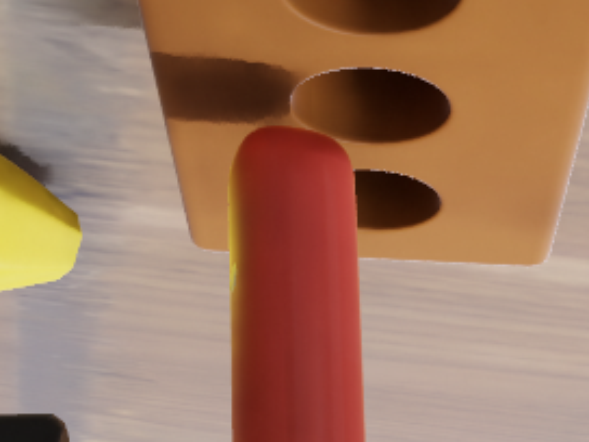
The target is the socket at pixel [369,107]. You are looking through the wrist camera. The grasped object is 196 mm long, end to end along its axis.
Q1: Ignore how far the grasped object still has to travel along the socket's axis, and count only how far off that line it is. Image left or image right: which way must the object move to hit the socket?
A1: Image right
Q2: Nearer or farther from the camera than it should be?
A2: nearer
